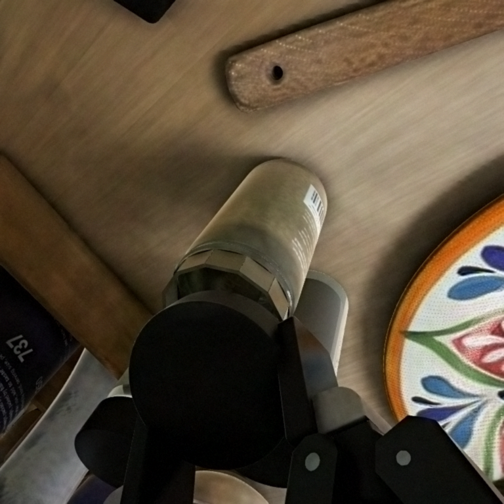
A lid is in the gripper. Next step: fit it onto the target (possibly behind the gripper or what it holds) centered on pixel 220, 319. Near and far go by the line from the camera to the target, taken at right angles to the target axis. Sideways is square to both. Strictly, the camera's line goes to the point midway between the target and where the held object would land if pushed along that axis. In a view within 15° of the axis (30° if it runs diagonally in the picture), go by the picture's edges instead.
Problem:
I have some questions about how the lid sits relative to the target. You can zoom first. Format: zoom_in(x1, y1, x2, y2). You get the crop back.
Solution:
zoom_in(150, 210, 420, 480)
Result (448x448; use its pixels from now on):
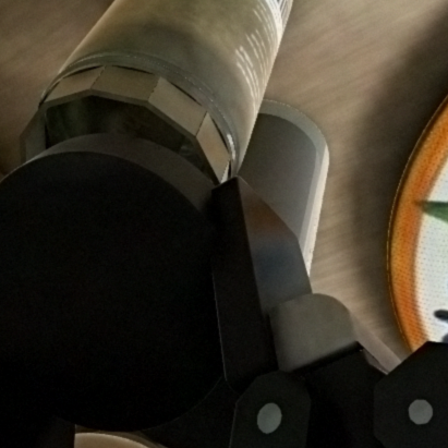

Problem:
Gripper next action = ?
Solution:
Swing the lid's rear end 9 deg to the right and 19 deg further from the camera, pivoting on its leading end. Shift the lid 8 mm to the left. Then guide it straight on.
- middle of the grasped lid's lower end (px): (118, 265)
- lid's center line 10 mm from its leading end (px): (97, 288)
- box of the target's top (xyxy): [18, 90, 218, 261]
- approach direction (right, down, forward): [0.28, -0.49, 0.82]
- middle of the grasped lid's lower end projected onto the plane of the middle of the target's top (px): (148, 200)
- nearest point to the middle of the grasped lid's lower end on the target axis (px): (81, 244)
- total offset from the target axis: 8 mm
